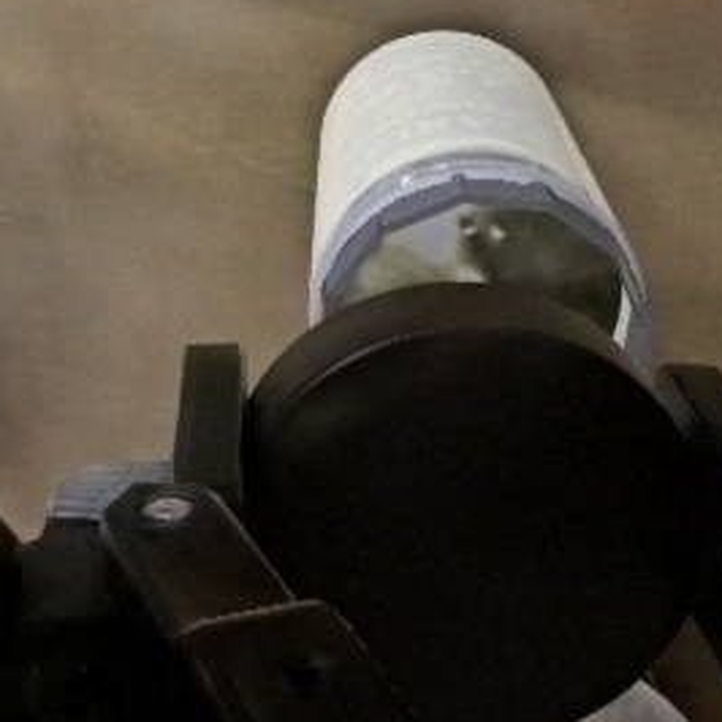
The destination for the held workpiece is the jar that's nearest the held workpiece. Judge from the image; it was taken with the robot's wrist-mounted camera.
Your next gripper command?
Swing the held workpiece's tail end 4 degrees left, pivoting on its leading end. Shift the held workpiece 8.0 mm right and 1.0 mm towards the camera. Then push it straight on.
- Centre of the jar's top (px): (485,352)
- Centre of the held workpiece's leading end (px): (449,486)
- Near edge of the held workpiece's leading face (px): (402,281)
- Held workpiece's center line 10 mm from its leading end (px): (464,531)
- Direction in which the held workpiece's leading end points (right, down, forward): [0.02, -0.28, 0.96]
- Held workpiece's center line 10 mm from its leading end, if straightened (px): (457,532)
